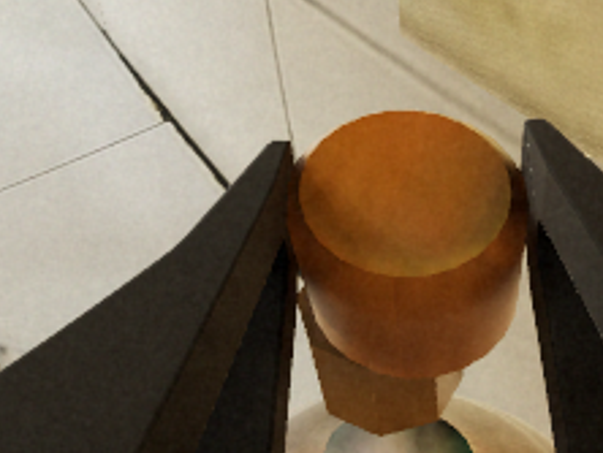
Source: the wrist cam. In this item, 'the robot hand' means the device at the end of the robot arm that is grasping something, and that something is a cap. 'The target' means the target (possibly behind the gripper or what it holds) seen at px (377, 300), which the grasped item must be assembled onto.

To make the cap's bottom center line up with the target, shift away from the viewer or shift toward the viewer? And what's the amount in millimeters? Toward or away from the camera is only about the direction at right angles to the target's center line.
away, 3.1 mm

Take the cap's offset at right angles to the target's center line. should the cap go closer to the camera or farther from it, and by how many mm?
farther from the camera, 3.1 mm

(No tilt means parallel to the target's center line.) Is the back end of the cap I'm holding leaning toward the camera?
Yes.

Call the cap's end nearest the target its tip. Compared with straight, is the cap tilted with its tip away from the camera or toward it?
It's tilted with its tip away from the camera.

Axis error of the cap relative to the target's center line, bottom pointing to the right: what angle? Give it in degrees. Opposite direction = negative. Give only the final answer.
-2
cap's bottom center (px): (413, 286)
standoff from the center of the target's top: 7.0 mm
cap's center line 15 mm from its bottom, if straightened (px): (409, 227)
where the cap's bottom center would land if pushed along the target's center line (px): (415, 310)
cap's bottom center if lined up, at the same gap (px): (374, 276)
